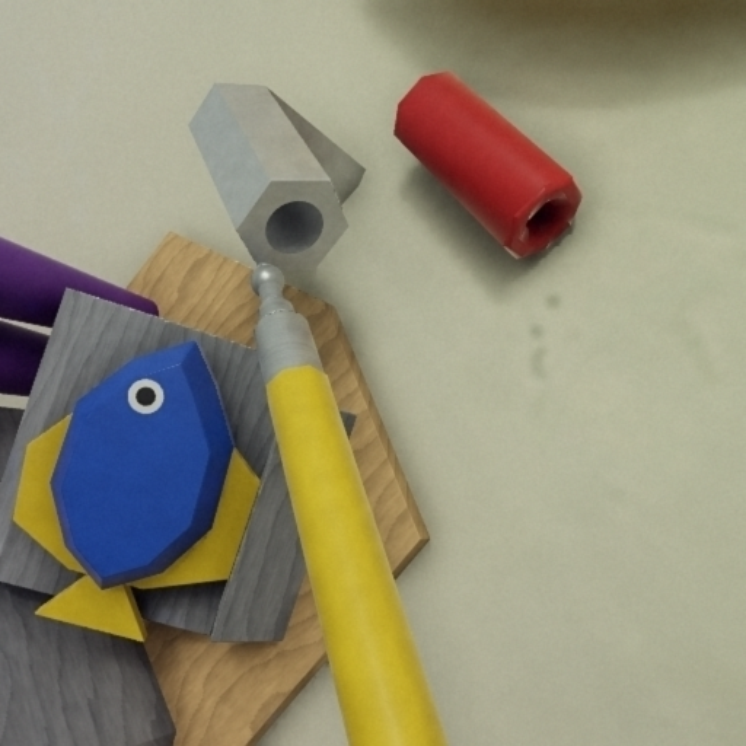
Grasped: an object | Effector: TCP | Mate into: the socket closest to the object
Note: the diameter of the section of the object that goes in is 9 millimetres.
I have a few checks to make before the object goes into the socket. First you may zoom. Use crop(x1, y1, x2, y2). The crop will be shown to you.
crop(140, 140, 340, 340)
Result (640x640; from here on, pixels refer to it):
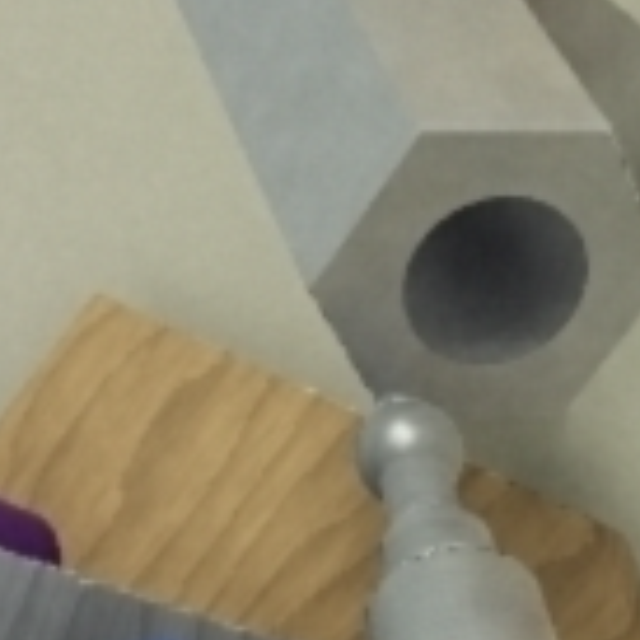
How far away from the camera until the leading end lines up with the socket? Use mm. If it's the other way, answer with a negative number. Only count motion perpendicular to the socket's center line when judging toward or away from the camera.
-4
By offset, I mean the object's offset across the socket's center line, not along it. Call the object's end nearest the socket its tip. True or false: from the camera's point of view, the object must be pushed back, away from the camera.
False
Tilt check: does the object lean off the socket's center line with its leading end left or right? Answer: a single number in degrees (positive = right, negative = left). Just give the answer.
6
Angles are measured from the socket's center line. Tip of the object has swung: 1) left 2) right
2
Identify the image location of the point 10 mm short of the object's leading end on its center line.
[426, 518]
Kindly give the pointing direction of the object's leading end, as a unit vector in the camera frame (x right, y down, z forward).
[-0.28, -0.71, 0.65]
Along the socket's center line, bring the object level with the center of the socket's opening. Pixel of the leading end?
[393, 401]
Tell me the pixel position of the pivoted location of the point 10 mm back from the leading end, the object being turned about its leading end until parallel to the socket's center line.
[445, 511]
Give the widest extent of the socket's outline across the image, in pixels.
193
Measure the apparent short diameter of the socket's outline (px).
160
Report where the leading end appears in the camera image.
[394, 403]
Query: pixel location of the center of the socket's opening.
[496, 283]
